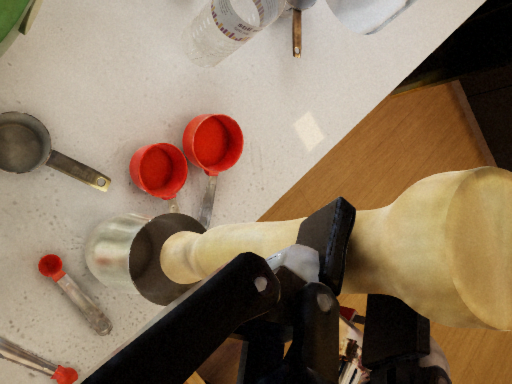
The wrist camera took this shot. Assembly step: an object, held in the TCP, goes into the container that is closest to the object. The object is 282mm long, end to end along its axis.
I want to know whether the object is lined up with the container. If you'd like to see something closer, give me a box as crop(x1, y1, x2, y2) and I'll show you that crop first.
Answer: crop(30, 104, 310, 384)
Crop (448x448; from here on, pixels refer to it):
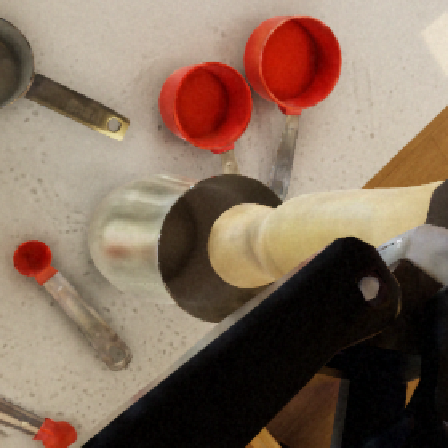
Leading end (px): (248, 245)
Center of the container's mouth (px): (230, 248)
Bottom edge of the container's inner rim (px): (216, 322)
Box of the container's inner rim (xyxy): [158, 176, 293, 322]
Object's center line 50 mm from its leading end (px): (278, 244)
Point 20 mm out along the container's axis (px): (245, 250)
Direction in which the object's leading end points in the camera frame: [-0.41, 0.14, 0.90]
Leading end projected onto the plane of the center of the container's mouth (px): (228, 242)

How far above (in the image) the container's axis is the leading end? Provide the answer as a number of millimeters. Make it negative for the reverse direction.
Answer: +2.9

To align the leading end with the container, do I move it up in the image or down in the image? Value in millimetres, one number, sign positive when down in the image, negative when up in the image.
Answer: +2.9

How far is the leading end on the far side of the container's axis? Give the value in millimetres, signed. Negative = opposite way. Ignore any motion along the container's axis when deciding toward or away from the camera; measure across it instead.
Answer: -1.6

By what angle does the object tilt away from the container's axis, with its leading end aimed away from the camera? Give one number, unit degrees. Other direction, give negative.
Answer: +10

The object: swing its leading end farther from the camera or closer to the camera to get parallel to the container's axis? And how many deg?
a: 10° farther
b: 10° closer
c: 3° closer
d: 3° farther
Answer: b
